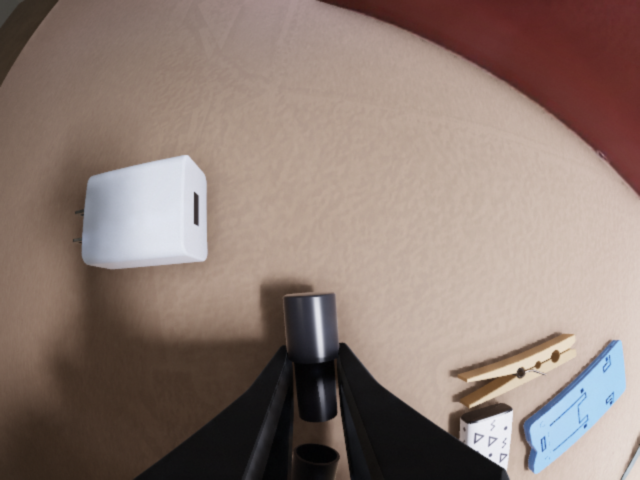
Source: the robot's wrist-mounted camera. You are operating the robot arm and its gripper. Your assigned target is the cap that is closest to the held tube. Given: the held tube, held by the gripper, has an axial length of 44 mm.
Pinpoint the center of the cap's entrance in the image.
[316, 453]

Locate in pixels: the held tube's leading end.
[318, 413]

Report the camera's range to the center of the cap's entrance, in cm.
12.3 cm

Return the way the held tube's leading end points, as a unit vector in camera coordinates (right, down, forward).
[0.07, 0.99, -0.11]

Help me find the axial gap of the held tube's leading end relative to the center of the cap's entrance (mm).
18 mm

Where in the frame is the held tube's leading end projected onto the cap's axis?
[324, 412]

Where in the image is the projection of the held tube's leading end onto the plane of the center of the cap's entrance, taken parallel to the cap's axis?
[310, 455]

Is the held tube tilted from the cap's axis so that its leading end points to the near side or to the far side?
far side

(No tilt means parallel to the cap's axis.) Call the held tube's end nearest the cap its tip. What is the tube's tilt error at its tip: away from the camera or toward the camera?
The tip is off by 5° away from the camera.

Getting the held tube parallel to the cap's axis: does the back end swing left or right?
right

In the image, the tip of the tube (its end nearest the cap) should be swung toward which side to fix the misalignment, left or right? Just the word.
left

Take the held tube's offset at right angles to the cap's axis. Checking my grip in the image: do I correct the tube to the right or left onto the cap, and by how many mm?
Right, 2 mm

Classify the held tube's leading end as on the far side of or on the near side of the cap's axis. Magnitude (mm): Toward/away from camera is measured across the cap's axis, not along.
near side, 3 mm

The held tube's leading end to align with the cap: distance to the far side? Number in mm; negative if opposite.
3
